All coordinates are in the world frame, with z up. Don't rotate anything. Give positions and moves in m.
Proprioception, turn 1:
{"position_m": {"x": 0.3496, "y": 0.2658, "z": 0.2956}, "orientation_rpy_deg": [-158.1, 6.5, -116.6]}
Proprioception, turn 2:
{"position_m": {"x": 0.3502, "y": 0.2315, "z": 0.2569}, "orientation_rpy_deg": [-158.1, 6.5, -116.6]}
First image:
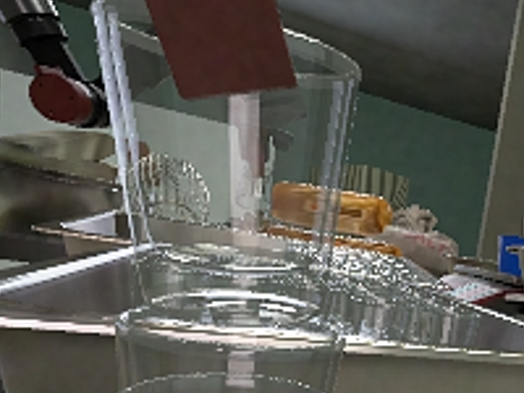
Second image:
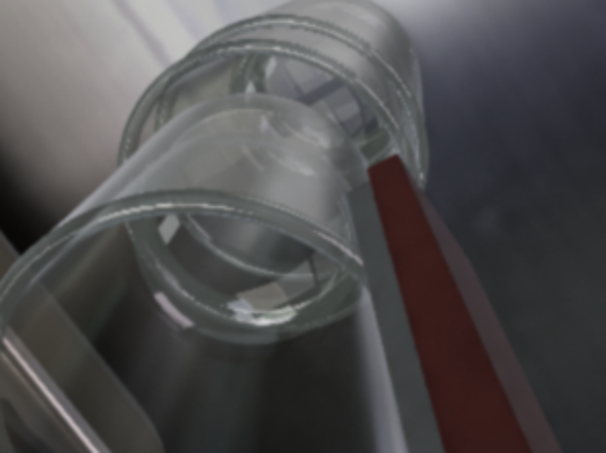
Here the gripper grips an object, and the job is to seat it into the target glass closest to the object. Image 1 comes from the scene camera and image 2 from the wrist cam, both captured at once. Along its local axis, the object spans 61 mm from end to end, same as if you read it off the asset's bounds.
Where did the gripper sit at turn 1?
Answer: {"x": 0.3496, "y": 0.2658, "z": 0.2956}
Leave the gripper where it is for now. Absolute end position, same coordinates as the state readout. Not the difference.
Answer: {"x": 0.3502, "y": 0.2315, "z": 0.2569}
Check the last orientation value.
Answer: [-158.1, 6.5, -116.6]
